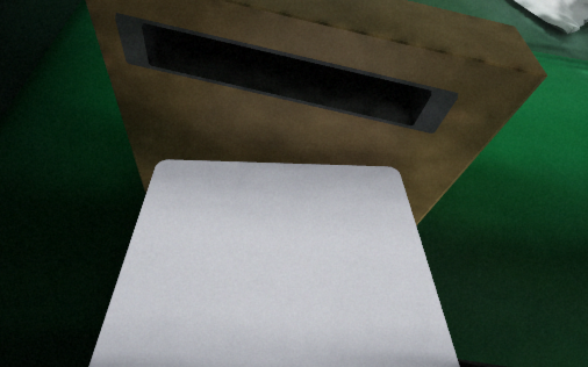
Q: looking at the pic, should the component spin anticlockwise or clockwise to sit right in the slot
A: clockwise
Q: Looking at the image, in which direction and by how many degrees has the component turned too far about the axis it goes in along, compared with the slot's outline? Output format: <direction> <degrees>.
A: counterclockwise 5
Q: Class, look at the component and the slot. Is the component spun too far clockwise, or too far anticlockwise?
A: anticlockwise
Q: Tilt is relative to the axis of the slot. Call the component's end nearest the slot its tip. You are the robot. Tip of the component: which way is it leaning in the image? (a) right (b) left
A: b
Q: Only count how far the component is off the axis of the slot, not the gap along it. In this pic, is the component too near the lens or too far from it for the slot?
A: Too far
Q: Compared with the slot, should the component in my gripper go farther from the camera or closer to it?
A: It should go closer to the camera.
